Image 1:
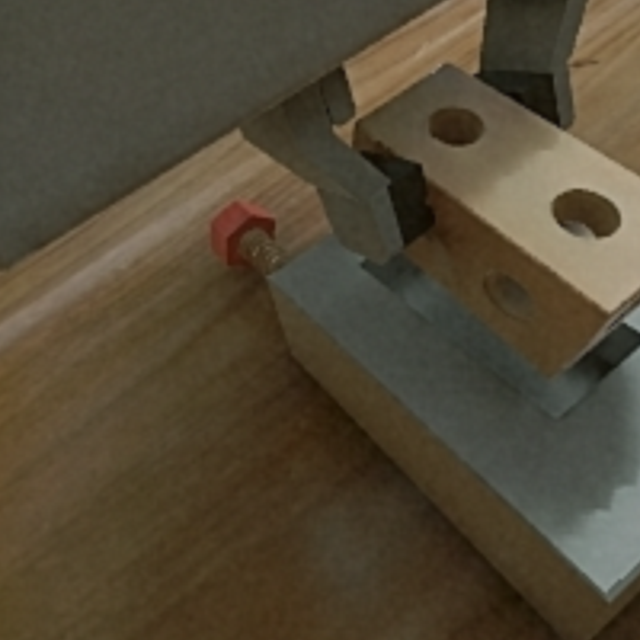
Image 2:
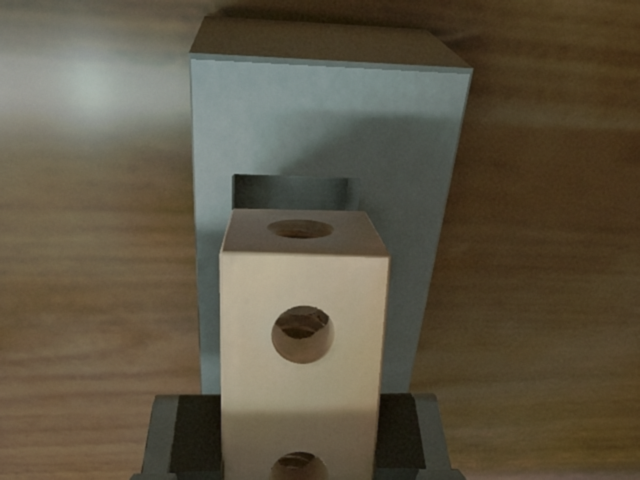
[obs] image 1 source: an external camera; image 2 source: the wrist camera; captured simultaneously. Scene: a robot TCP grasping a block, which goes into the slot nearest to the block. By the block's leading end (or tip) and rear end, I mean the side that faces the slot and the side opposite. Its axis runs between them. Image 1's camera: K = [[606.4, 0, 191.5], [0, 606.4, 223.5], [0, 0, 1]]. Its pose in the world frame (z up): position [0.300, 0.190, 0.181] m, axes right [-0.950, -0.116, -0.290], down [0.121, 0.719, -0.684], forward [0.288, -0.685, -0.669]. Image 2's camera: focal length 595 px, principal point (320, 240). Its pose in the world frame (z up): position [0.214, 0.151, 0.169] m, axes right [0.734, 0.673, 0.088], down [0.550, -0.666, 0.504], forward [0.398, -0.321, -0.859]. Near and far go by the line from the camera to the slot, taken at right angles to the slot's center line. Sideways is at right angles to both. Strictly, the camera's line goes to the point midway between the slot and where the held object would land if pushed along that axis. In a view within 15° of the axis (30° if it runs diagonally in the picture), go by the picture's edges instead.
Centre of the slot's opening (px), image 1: (486, 296)
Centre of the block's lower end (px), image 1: (480, 248)
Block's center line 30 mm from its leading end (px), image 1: (516, 166)
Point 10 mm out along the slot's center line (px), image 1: (487, 272)
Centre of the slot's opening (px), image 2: (290, 285)
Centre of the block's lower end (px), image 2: (295, 335)
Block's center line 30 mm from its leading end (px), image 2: (301, 408)
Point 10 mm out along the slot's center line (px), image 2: (292, 309)
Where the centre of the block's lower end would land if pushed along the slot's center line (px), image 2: (292, 291)
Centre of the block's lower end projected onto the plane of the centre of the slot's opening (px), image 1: (478, 293)

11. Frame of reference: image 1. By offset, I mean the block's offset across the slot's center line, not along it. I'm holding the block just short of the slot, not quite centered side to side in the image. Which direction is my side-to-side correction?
Rightward.

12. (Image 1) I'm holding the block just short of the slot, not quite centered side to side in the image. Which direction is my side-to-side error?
Leftward.

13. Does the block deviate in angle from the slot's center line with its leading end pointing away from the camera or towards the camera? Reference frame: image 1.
Away

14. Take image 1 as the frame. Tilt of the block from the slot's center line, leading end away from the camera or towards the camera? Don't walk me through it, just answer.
Away

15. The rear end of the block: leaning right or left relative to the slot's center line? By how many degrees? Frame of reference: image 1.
Right, 11°

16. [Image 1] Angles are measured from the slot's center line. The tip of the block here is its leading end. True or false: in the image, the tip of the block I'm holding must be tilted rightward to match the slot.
True

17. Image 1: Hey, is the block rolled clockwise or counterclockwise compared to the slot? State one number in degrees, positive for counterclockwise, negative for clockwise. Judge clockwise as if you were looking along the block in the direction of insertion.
1

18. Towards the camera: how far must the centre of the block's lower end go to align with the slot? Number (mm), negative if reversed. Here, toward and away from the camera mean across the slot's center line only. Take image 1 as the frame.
0.9

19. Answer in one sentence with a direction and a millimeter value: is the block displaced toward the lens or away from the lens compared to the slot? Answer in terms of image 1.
It is displaced 0.9 mm away from the lens.

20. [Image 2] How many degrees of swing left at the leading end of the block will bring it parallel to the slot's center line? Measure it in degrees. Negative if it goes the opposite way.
0

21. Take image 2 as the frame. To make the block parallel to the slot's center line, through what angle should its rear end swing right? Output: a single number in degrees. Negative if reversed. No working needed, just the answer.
0
